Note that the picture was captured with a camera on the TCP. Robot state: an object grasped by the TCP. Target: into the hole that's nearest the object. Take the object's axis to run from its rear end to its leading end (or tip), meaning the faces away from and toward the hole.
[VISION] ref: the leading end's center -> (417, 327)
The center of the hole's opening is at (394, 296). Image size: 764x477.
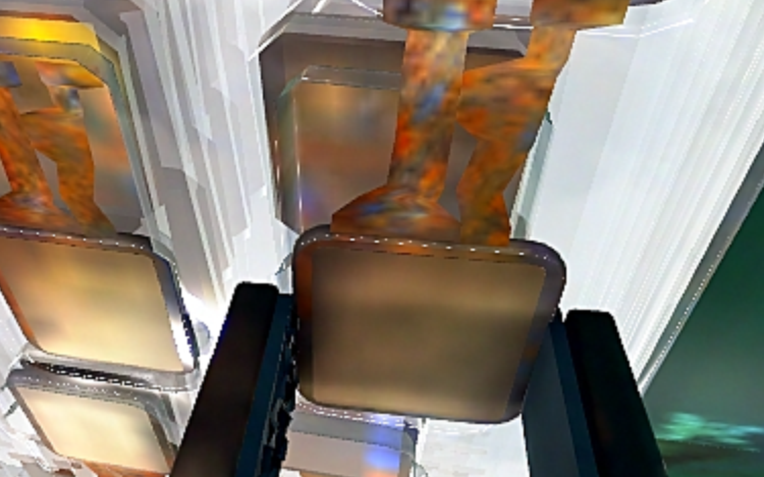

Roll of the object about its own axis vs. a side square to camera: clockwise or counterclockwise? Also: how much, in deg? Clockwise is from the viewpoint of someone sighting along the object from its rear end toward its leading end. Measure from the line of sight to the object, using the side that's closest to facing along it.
clockwise, 3.8°
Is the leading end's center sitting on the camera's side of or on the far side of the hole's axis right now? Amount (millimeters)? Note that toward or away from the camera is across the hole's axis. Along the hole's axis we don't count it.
camera's side, 0.4 mm
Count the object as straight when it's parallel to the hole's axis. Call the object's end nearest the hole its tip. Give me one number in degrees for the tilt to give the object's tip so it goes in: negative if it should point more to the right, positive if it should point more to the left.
-3.3°
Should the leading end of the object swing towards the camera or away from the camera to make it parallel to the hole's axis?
towards
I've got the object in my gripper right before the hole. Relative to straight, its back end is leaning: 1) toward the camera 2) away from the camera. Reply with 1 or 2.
1
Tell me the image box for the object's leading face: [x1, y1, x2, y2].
[292, 217, 574, 415]
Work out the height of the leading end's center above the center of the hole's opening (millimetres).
5.0 mm
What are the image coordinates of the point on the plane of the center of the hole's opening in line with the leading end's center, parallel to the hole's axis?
(420, 298)
